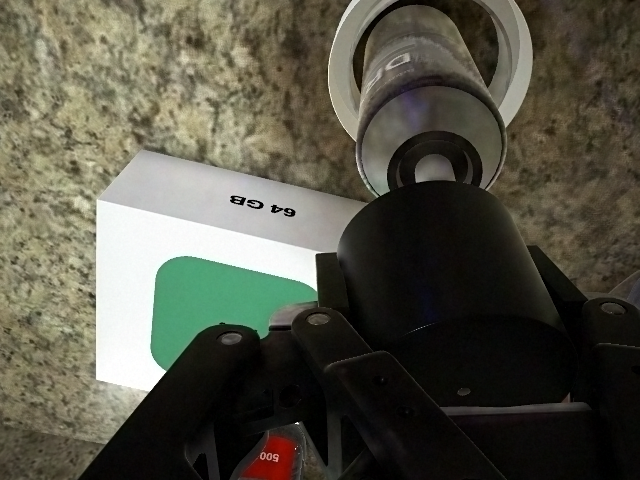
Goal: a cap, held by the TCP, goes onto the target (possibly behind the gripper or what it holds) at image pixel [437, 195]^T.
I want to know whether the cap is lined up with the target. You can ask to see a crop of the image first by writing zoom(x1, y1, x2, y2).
zoom(300, 130, 560, 390)
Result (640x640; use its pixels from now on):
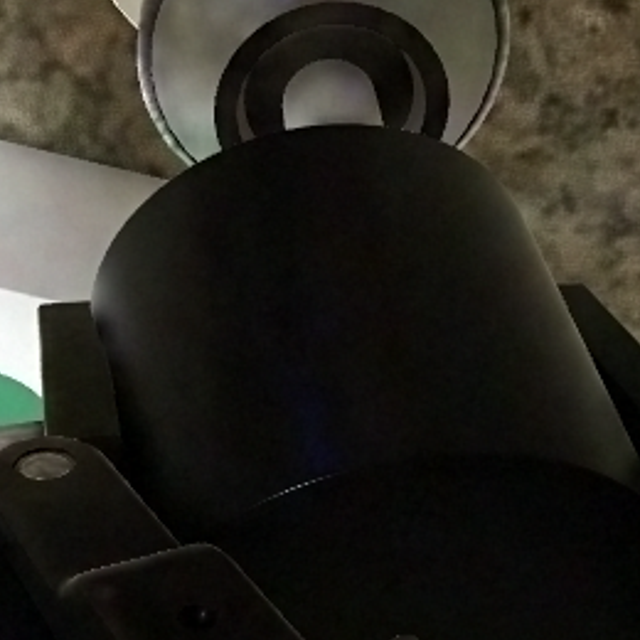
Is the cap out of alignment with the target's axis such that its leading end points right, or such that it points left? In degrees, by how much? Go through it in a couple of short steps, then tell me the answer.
Leading end at (308, 303)
30 mm back along its center line: (364, 504)
If it were straight, that would be at (328, 471)
The difference has a component of 30.6 px right
At about 10.21 px/mm, that's 30.6 / 10.21 = 3.0 mm
Its rear end leans asin(3.0 / 30) = 6° that way, so its leading end points left
Answer: left, 6 degrees
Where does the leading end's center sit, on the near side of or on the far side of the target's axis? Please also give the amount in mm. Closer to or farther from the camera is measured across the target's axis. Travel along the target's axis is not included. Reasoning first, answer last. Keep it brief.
Leading end at (308, 303), target at (339, 161)
Gap along the axis ≈ 14.4 mm
Pushed straight on, it lands at (301, 239)
Its miss has a component of 71.5 px to the far side
Scale that way ≈ 7.05 px/mm
Offset = 71.5 / 7.05 = 10.1 mm
Answer: far side, 10.1 mm
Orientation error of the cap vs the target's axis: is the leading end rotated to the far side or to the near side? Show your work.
Leading end at (308, 303)
30 mm back along its center line: (364, 504)
If it were straight, that would be at (328, 471)
The difference has a component of 41.1 px to the far side
At about 7.67 px/mm, that's 41.1 / 7.67 = 5.4 mm
Its rear end leans asin(5.4 / 30) = 10° that way, so its leading end points to the near side
Answer: near side
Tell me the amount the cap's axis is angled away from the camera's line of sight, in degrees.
44 degrees
